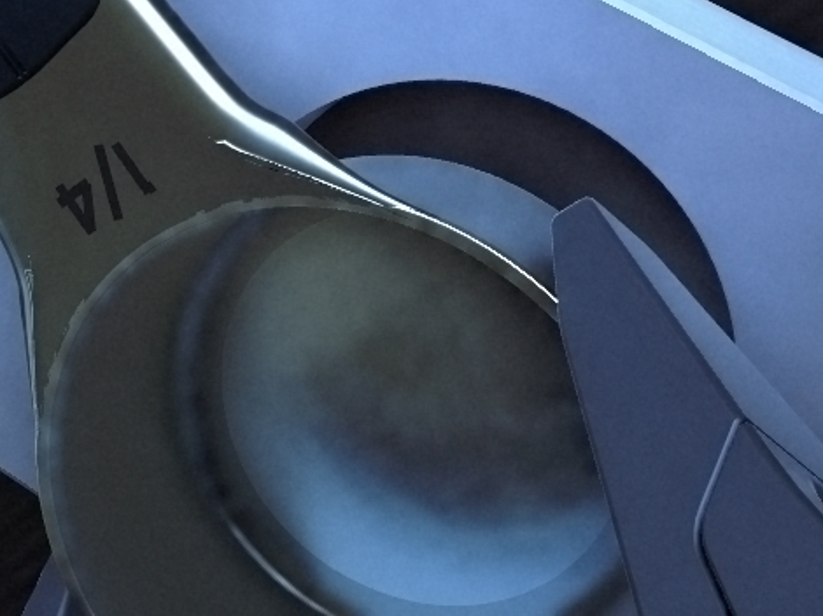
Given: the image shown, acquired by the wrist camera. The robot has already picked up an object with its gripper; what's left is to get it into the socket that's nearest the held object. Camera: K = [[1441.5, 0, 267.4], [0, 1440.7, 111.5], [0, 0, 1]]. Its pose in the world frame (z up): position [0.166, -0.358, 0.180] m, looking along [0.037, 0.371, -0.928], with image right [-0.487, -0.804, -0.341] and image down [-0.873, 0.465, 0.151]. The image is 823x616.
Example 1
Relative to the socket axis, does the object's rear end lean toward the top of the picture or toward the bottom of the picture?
Down
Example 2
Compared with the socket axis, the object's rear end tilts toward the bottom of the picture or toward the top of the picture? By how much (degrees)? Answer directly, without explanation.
3° down
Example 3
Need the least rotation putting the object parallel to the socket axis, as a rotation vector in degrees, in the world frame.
[4, 1, 0]
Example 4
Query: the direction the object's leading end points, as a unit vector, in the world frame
[0.02, -0.08, -1.00]
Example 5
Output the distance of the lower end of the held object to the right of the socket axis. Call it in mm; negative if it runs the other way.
-2.2
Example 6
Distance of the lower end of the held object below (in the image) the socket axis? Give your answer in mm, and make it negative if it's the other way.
+4.9
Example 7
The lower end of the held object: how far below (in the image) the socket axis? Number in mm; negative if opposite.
+4.9
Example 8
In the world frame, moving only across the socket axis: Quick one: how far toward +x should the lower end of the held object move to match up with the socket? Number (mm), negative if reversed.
+3.1
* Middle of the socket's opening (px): [445, 354]
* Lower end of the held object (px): [415, 407]
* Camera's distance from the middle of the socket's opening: 15.3 cm
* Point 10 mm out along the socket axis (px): [421, 386]
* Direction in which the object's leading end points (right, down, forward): [0.39, -0.21, 0.90]
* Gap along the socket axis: 3.1 mm
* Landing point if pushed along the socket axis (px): [423, 397]
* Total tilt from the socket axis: 5°
